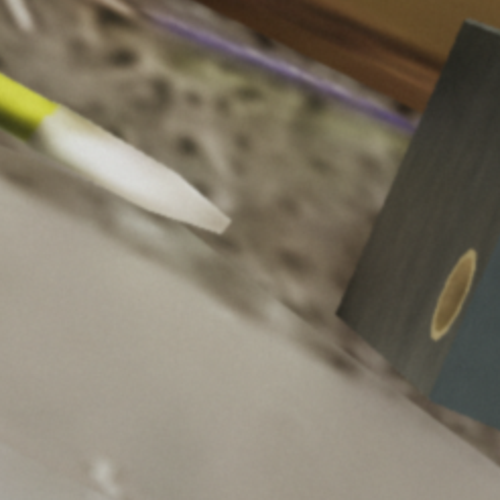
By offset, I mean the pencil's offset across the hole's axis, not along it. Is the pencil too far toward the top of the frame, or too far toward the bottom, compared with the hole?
Too far toward the bottom
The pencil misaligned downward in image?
Yes
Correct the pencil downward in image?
No
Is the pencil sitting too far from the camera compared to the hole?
Yes
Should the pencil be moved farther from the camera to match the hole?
No
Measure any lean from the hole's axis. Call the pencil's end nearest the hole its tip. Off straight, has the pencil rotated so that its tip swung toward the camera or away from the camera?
Toward the camera
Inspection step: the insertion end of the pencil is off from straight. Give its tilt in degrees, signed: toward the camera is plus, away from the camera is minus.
4°
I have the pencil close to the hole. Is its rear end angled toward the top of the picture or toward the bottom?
Top
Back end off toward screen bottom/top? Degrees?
Toward screen top, 6°
